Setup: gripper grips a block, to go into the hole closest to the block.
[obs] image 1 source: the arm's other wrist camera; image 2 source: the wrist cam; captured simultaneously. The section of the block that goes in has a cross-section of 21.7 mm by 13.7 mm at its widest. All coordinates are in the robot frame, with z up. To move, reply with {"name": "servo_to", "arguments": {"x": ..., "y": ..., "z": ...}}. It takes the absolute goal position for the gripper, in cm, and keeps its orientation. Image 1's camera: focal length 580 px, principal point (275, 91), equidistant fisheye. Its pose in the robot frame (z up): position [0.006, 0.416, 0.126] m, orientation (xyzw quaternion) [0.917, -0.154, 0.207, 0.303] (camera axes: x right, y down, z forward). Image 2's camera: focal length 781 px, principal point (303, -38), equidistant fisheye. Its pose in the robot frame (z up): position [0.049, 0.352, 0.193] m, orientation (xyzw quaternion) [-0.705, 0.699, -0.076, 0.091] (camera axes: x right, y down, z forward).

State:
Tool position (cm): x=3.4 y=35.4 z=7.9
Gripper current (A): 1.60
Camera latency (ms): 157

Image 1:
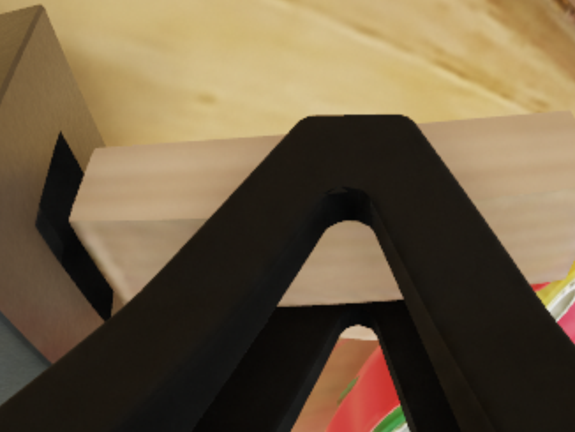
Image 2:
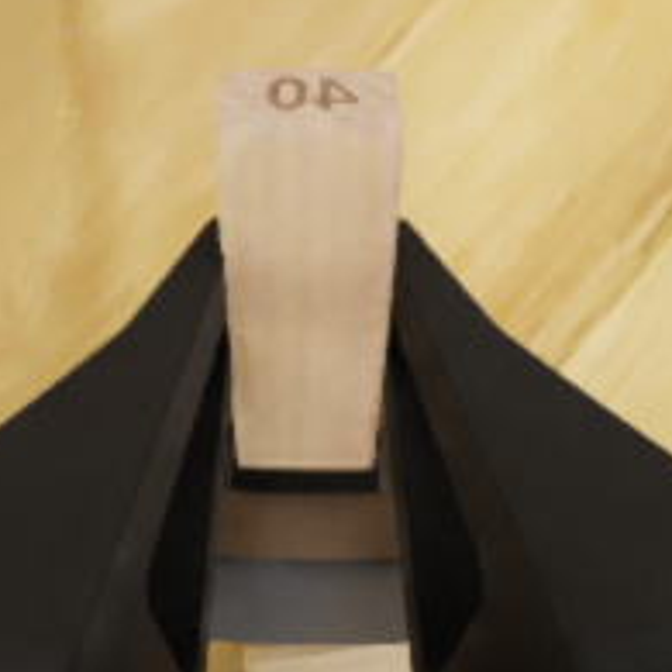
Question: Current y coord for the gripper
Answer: 35.4

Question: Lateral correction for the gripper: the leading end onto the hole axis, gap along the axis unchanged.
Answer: {"name": "servo_to", "arguments": {"x": 3.4, "y": 35.4, "z": 7.9}}

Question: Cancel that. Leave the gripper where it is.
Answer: {"name": "servo_to", "arguments": {"x": 3.4, "y": 35.4, "z": 7.9}}
